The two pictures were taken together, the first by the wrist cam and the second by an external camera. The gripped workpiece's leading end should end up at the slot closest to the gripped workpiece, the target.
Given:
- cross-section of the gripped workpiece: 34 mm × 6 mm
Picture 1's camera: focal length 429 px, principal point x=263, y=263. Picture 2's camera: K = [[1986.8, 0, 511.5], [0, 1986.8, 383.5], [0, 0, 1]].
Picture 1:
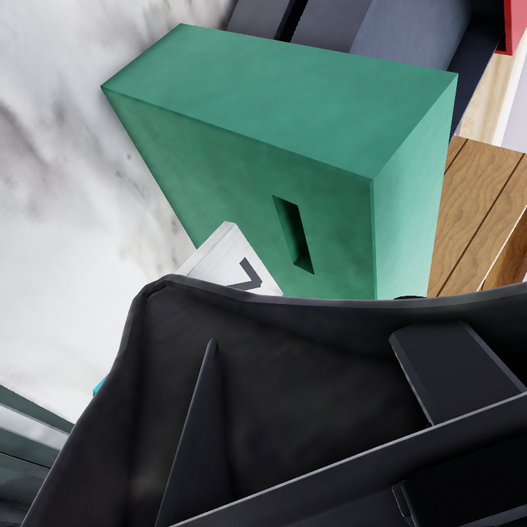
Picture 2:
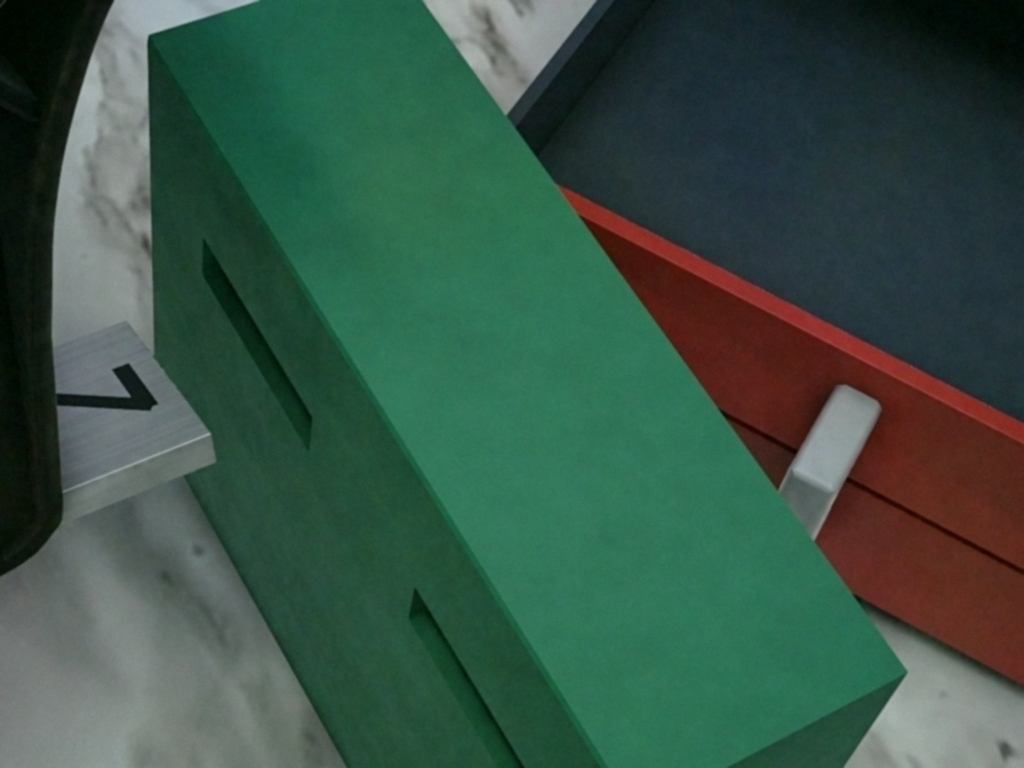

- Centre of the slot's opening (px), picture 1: x=295, y=238
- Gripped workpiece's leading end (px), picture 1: x=256, y=259
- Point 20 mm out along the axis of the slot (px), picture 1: x=258, y=281
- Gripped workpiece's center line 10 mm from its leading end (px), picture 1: x=236, y=280
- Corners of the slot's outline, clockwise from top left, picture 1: x=271, y=194, x=297, y=205, x=314, y=275, x=292, y=264
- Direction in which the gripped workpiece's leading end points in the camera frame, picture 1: [0.62, -0.71, 0.34]
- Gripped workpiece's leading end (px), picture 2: x=170, y=388
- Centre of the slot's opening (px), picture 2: x=255, y=343
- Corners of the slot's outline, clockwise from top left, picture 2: x=202, y=236, x=312, y=417, x=309, y=453, x=202, y=274
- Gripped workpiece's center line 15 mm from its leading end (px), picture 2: x=80, y=423
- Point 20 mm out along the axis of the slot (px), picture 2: x=137, y=388
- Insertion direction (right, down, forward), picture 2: [0.85, -0.35, 0.38]
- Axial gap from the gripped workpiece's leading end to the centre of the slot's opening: 14.0 mm
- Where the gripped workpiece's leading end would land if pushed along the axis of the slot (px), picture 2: x=250, y=357
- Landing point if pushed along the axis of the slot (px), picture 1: x=281, y=229
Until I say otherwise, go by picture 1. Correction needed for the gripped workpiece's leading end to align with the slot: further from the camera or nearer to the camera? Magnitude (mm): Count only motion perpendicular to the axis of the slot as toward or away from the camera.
Nearer, 2.0 mm
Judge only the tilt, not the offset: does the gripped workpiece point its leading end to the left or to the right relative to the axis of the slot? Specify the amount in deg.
Right, 0.7°
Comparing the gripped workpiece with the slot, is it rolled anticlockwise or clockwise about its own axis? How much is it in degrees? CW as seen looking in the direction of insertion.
Anticlockwise, 19.3°
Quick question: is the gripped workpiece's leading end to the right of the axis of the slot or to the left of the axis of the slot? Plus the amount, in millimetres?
Left, 5.4 mm
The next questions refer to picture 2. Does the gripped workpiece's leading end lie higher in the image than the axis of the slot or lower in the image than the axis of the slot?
Lower
